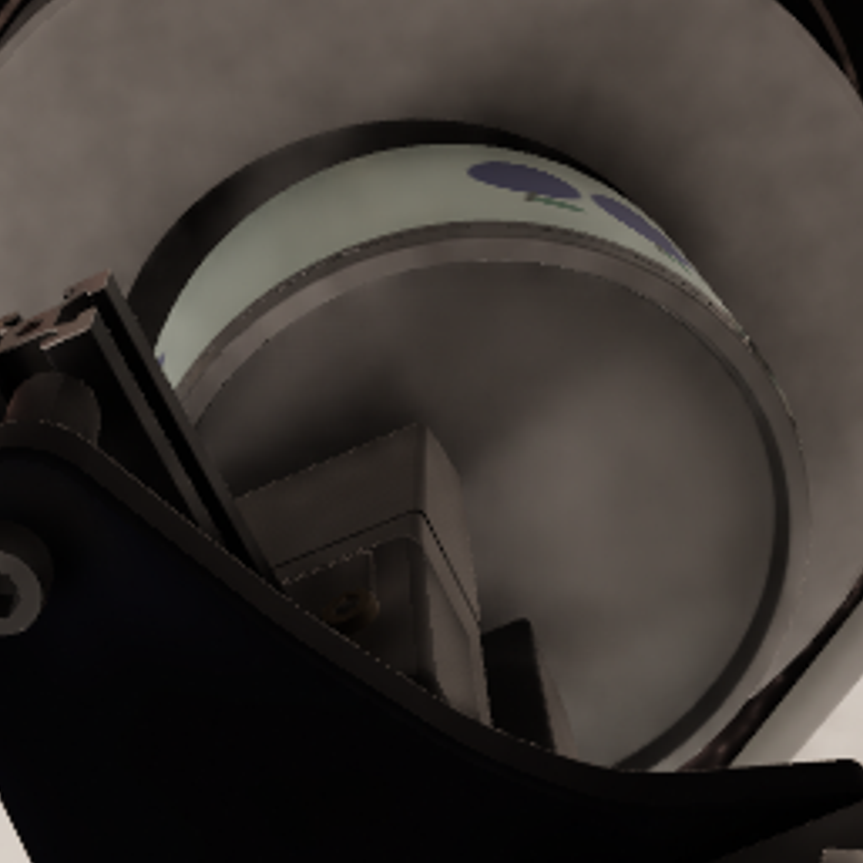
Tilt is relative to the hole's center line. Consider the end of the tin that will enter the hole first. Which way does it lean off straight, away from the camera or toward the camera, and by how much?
Away from the camera, 4°
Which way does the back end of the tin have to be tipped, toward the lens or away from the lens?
Away from the lens
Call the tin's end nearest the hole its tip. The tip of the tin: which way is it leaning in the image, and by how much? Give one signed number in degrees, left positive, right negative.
3°
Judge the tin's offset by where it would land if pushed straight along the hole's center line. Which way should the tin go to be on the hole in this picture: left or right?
left
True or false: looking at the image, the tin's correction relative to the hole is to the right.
False
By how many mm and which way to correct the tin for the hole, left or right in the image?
3.0 mm left
